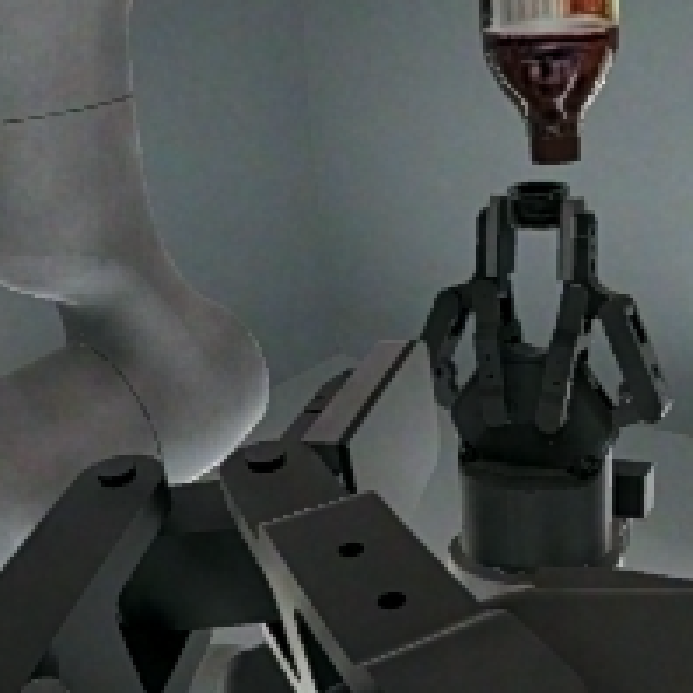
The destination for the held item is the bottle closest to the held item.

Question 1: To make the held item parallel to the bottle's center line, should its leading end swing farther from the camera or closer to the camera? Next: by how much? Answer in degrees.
1° closer
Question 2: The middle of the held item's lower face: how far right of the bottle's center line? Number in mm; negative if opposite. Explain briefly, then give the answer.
Leading end at (538, 187), bottle at (555, 159)
Gap along the axis ≈ 14.3 mm
Pushed straight on, it lands at (536, 157)
Its miss has a component of 18.7 px left
Scale that way ≈ 2.16 px/mm
Offset = 18.7 / 2.16 = 8.7 mm
Answer: -8.7
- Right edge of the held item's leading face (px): (569, 186)
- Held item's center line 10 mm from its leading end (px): (539, 208)
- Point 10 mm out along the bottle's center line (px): (556, 181)
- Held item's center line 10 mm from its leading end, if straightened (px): (539, 208)
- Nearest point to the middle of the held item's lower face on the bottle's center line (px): (557, 190)
